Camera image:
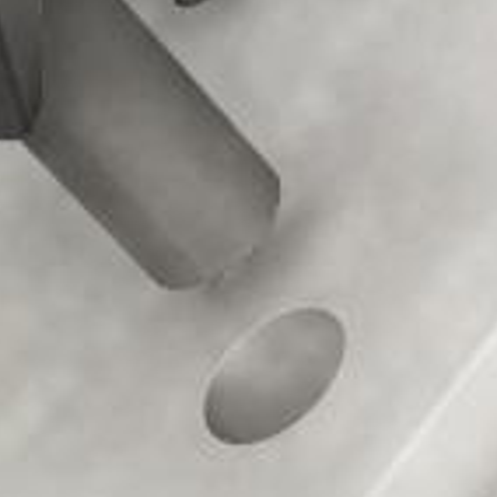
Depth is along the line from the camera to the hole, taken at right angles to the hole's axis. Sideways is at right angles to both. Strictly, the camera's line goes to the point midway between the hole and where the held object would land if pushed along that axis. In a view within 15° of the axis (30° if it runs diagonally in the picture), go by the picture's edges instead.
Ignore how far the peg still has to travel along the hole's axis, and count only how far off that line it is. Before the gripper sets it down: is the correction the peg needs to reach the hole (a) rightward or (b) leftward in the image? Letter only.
b

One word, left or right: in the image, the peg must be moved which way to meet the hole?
left

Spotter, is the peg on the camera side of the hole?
No

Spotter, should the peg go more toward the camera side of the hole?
Yes
